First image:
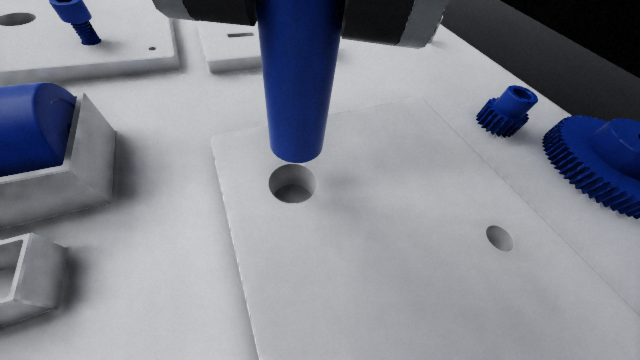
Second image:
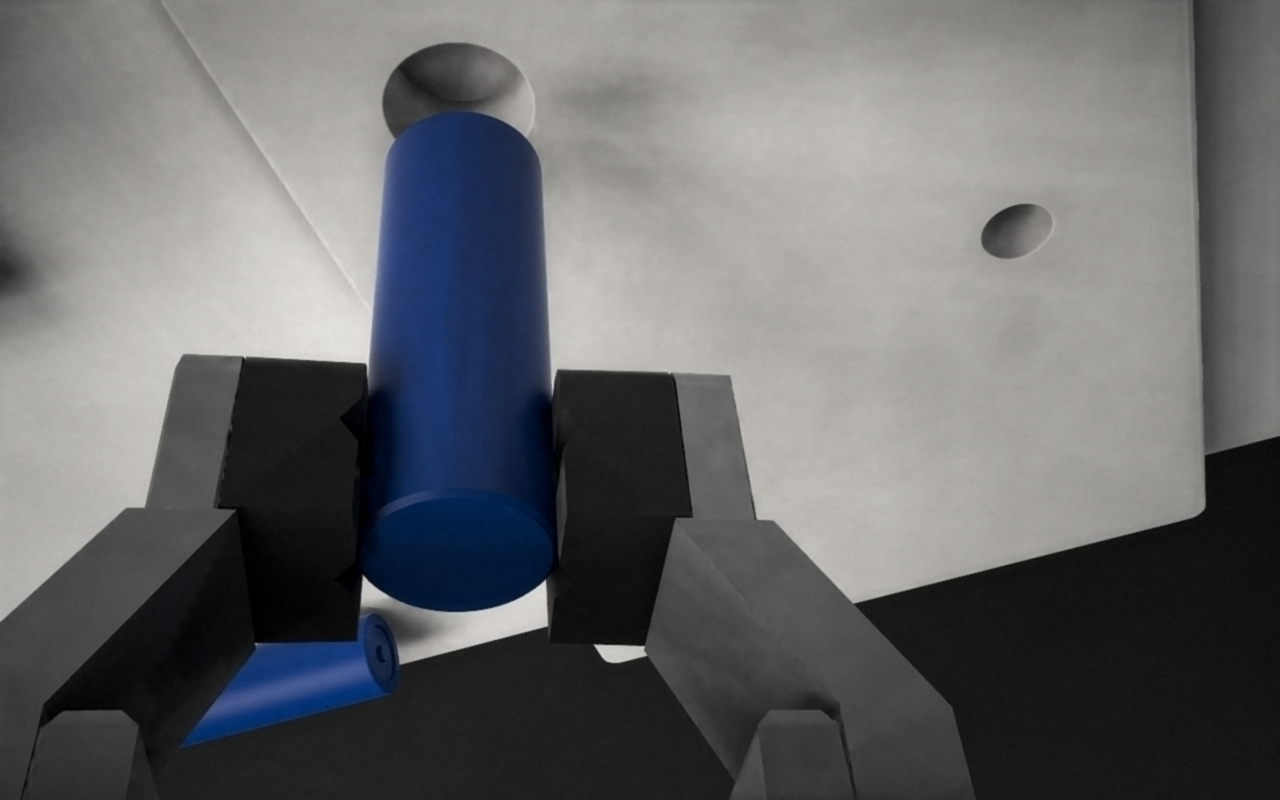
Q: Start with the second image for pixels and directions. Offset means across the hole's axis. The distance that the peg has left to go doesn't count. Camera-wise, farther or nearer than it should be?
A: Nearer
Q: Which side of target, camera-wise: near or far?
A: Near.
